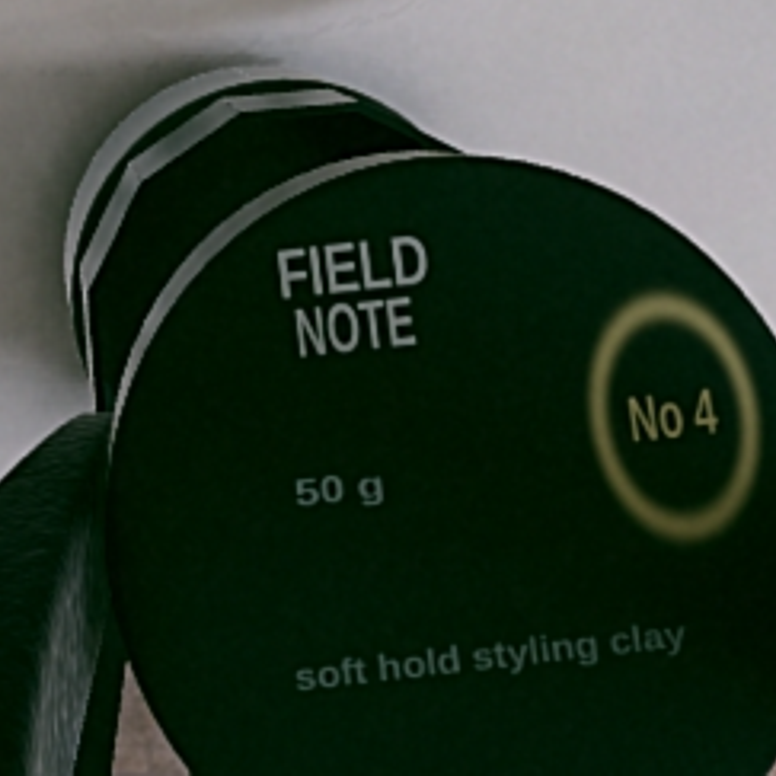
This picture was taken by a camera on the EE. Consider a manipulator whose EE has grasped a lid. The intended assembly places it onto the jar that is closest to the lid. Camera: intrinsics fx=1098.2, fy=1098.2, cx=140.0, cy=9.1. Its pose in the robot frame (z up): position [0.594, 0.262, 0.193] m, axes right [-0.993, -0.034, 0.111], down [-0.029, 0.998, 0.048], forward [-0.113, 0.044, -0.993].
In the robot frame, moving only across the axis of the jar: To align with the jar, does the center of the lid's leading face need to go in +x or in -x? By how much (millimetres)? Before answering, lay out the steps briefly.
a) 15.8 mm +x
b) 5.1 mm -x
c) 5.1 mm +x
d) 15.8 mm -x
Move right ≈ -4.9 mm, along [-1.00, -0.03, 0.00]
Move down in the image ≈ -6.2 mm, along [-0.03, 1.00, 0.00]
x: -4.9 × -1.0 + -6.2 × -0.03 = 5.1 mm
Answer: c
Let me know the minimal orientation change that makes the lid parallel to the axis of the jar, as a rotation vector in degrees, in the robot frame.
[-9, -7, 0]
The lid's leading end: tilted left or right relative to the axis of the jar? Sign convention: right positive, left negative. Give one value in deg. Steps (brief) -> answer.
Leading end at (423, 467)
10 mm back along its center line: (447, 495)
If it were straight, that would be at (457, 510)
The difference has a component of 10.1 px left
At about 8.97 px/mm, that's 10.1 / 8.97 = 1.1 mm
Its back end leans asin(1.1 / 10) = 6° that way, so its leading end points right
Answer: 6
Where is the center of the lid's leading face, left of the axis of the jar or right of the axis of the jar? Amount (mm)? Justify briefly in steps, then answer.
Leading end at (423, 467), jar at (314, 330)
Gap along the axis ≈ 29.7 mm
Pushed straight on, it lands at (347, 371)
Its miss has a component of 33.3 px right
Scale that way ≈ 6.82 px/mm
Offset = 33.3 / 6.82 = 4.9 mm
Answer: right, 4.9 mm
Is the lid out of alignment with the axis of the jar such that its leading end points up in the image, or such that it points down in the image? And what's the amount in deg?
down, 9°
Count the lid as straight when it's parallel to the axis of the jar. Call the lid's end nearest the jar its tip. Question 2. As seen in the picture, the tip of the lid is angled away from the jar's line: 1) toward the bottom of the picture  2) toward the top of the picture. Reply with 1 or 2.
1
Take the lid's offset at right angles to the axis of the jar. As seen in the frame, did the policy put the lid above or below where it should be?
Below
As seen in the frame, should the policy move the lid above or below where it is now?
Above
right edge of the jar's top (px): (534, 321)
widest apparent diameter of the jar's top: 461 px
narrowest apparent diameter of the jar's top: 433 px
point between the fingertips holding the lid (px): (396, 463)
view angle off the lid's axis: 21°
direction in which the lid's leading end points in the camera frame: [0.00, 0.11, 0.99]
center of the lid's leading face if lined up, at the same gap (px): (383, 416)
